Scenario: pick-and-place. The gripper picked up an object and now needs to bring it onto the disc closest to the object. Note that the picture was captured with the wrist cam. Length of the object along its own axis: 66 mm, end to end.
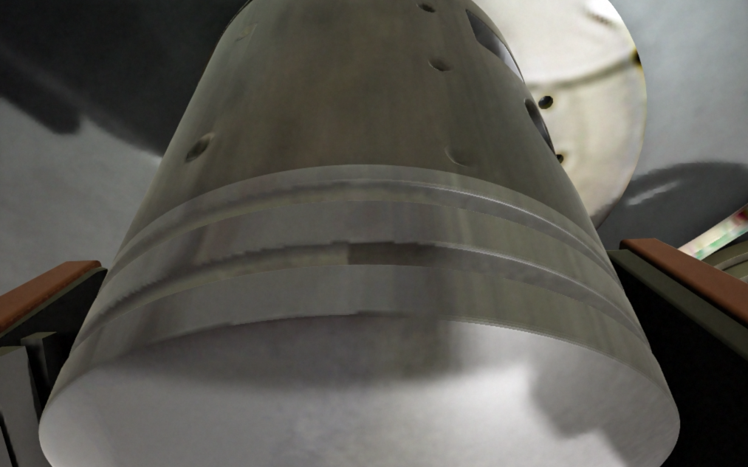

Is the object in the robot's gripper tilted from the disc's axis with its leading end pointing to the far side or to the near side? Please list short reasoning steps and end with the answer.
If it were straight, the object would be seen about 31° from end-on
It's seen about 34° from end-on
Its back end leans 34 - 31 = 3° to the far side, so its leading end points to the near side
=> Near side
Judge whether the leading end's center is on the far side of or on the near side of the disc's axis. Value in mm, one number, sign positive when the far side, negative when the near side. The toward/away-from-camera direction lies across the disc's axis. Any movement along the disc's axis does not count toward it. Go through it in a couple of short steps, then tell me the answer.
Leading end at (364, 131), disc at (416, 180)
Gap along the axis ≈ 8.3 mm
Pushed straight on, it lands at (364, 109)
Its miss has a component of 75.0 px to the near side
Scale that way ≈ 4.05 px/mm
Offset = 75.0 / 4.05 = 18.5 mm
=> -18.5
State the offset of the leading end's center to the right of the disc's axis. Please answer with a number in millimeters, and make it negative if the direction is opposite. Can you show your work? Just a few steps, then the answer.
Leading end at (364, 131), disc at (416, 180)
Gap along the axis ≈ 8.3 mm
Pushed straight on, it lands at (364, 109)
Its miss has a component of 45.4 px left
Scale that way ≈ 4.76 px/mm
Offset = 45.4 / 4.76 = 9.5 mm
=> -9.5
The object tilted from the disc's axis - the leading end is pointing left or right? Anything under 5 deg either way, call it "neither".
neither
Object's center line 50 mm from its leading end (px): (365, 384)
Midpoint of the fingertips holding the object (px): (364, 348)
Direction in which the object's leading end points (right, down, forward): [-0.02, -0.72, 0.69]
